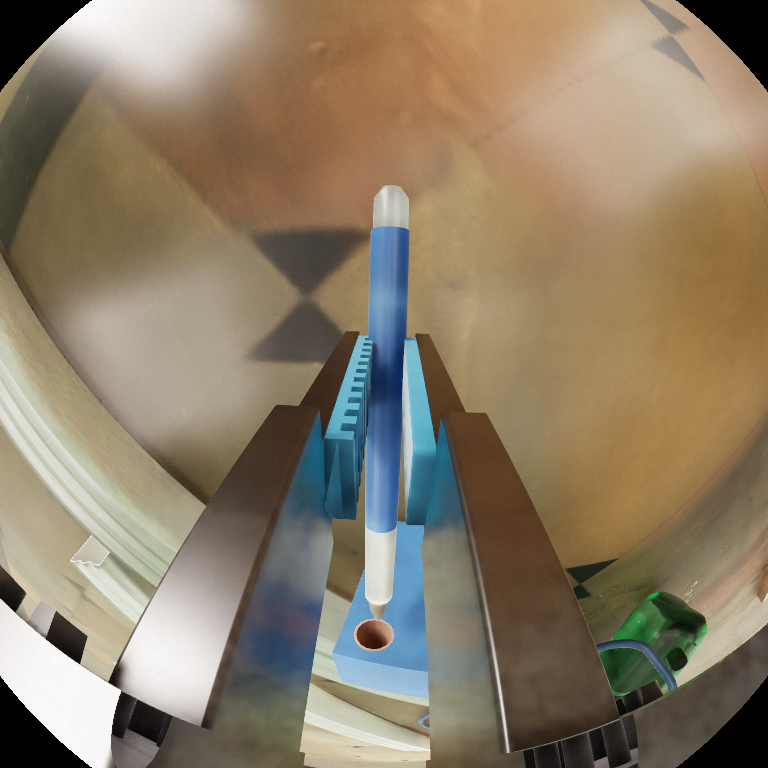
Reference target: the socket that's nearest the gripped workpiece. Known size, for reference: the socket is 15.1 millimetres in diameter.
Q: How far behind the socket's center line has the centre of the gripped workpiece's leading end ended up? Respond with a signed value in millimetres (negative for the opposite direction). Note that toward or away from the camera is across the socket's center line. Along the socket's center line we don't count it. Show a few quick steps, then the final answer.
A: Leading end at (377, 620), socket at (374, 634)
Gap along the axis ≈ 13.8 mm
Pushed straight in, it lands at (378, 634)
Its miss has a component of 0.0 px away from the viewer
Scale that way ≈ 1.9 px/mm
Offset = 0.0 / 1.9 = 0.0 mm
=> 0.0

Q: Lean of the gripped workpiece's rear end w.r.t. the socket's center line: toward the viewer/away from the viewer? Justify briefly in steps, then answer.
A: Leading end at (377, 620)
50 mm back along its center line: (380, 528)
If it were straight, that would be at (374, 542)
The difference has a component of 15.4 px away from the viewer
At about 2.29 px/mm, that's 15.4 / 2.29 = 6.7 mm
Its rear end leans asin(6.7 / 50) = 8° that way, so its leading end points toward the viewer
=> away

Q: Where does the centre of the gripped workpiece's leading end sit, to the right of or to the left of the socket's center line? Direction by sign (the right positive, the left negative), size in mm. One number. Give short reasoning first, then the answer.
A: Leading end at (377, 620), socket at (374, 634)
Gap along the axis ≈ 13.8 mm
Pushed straight in, it lands at (378, 634)
Its miss has a component of 4.4 px to the right
Scale that way ≈ 2.33 px/mm
Offset = 4.4 / 2.33 = 1.9 mm
=> 1.9

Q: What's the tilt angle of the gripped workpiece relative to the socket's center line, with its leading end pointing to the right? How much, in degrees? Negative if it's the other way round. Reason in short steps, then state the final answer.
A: Leading end at (377, 620)
50 mm back along its center line: (380, 528)
If it were straight, that would be at (374, 542)
The difference has a component of 7.2 px to the right
At about 3.25 px/mm, that's 7.2 / 3.25 = 2.2 mm
Its rear end leans asin(2.2 / 50) = 3° that way, so its leading end points to the left
=> -3
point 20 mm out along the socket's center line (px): (372, 613)
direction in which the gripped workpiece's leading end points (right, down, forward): [-0.03, 0.97, 0.22]
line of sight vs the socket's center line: 26°
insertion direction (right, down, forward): [0.01, 0.93, 0.36]
